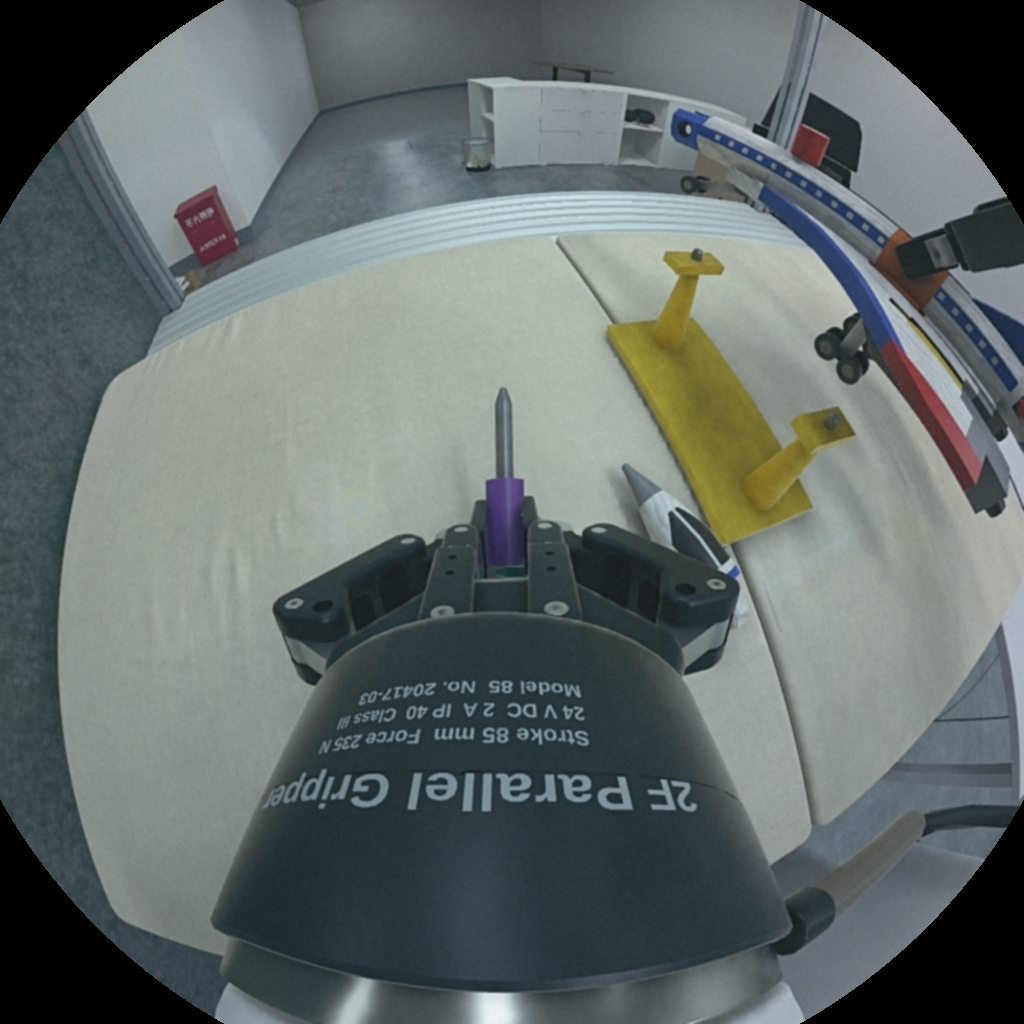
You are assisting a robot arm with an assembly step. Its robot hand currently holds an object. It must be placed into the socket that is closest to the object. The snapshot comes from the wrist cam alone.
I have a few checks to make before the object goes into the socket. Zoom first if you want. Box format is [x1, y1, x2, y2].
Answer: [430, 430, 600, 600]
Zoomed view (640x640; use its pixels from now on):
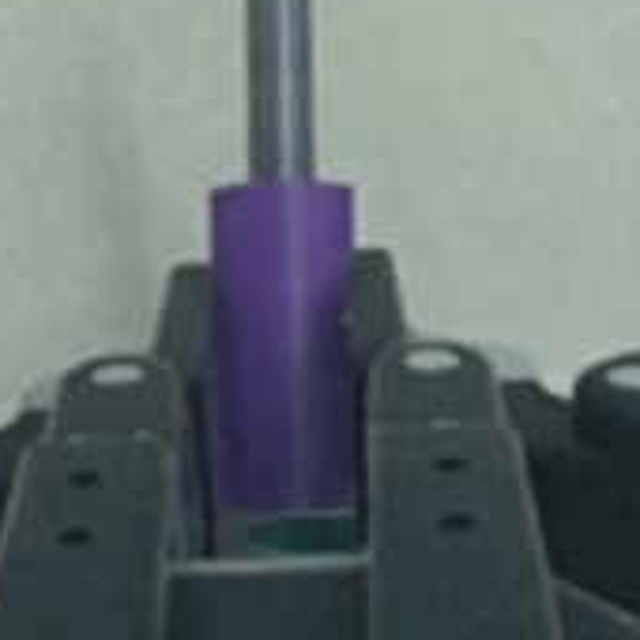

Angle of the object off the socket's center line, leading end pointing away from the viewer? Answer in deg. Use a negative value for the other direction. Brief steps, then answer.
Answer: If it were straight, the object would be seen about 76° from end-on
It's seen about 86° from end-on
Its back end leans 86 - 76 = 10° away from the viewer, so its leading end points toward the viewer
Final answer: -10

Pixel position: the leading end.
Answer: (288, 508)

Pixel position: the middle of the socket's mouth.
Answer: (320, 534)

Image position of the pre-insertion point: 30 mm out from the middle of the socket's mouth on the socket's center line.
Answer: (320, 282)

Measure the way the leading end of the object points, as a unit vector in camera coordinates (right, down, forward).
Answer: [0.02, 1.00, -0.06]

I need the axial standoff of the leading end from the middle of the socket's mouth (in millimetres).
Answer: 3.2

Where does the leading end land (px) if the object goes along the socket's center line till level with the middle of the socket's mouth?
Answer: (288, 533)

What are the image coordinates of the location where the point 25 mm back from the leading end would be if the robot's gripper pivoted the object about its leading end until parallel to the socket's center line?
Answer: (287, 297)

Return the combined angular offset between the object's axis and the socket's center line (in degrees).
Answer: 10
